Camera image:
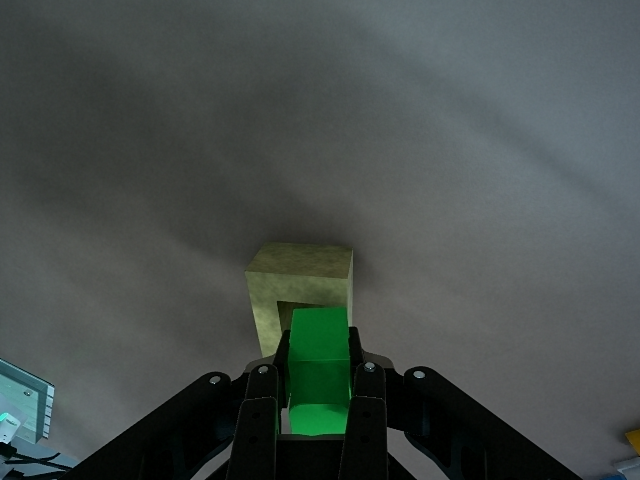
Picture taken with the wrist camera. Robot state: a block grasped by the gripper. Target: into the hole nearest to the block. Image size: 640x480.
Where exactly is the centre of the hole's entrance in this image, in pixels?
(304, 338)
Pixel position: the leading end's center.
(322, 345)
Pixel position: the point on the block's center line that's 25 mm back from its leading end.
(322, 380)
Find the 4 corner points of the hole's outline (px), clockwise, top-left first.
(276, 300), (325, 305), (328, 371), (286, 365)
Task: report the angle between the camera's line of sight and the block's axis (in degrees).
49
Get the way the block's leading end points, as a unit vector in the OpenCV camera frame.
[0.01, -0.47, 0.88]
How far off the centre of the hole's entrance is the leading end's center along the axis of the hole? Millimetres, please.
9.1 mm
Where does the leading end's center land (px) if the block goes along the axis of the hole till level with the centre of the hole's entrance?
(324, 334)
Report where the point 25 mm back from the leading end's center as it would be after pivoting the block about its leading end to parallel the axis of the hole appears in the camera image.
(314, 380)
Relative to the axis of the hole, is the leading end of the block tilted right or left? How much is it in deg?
10° left
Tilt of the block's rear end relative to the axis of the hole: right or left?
Right
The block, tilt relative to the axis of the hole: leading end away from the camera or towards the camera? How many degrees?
3° away
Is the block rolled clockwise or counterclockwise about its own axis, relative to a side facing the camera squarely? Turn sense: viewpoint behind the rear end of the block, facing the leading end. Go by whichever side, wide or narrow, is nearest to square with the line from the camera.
Counterclockwise
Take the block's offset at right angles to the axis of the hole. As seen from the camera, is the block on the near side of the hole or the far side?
near
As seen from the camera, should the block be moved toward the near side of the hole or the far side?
far
